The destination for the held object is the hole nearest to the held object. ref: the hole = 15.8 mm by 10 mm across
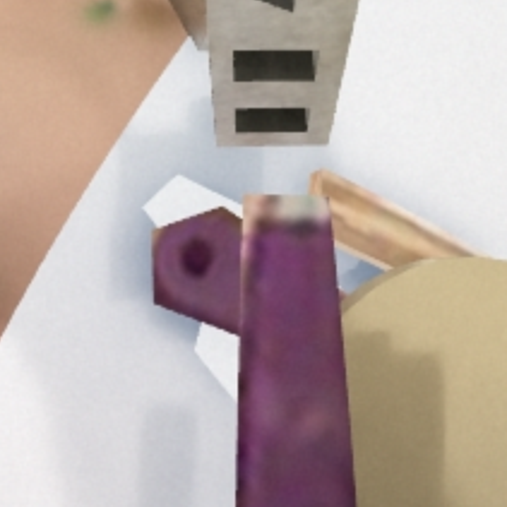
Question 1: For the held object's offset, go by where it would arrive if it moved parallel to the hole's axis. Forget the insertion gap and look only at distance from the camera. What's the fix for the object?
Move it away from the camera.

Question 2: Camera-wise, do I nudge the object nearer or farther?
farther

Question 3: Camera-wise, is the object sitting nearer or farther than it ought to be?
nearer

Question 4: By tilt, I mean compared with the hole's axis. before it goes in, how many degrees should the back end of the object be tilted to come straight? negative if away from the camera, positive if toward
-4°
